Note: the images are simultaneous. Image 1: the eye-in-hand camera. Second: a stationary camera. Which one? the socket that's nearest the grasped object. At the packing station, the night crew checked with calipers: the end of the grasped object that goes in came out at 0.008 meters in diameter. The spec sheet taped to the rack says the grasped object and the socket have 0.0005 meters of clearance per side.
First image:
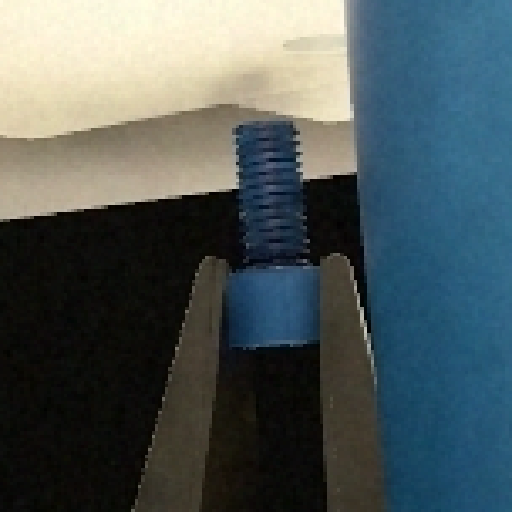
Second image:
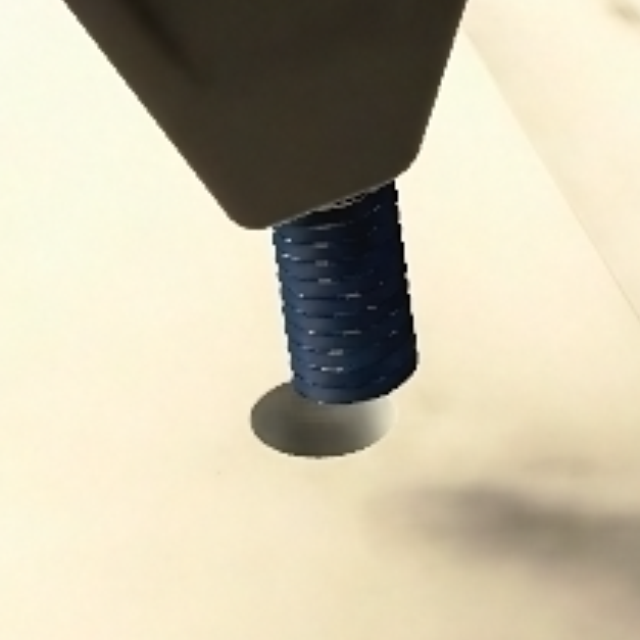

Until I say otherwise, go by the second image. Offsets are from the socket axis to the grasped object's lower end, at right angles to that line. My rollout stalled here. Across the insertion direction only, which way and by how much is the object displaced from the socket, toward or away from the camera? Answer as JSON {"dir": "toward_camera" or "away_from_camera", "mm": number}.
{"dir": "toward_camera", "mm": 8.4}

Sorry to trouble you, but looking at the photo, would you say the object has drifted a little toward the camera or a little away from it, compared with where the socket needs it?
toward

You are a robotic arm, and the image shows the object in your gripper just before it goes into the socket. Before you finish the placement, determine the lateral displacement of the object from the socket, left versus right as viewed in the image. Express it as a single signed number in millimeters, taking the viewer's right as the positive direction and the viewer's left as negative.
+2.2 mm

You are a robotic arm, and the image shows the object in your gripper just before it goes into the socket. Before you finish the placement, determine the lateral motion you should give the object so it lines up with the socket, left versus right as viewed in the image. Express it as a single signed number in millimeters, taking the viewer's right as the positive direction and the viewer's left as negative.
-2.2 mm

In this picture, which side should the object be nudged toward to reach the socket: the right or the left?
It should be nudged toward the left.

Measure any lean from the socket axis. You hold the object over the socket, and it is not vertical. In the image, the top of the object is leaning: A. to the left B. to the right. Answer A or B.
A
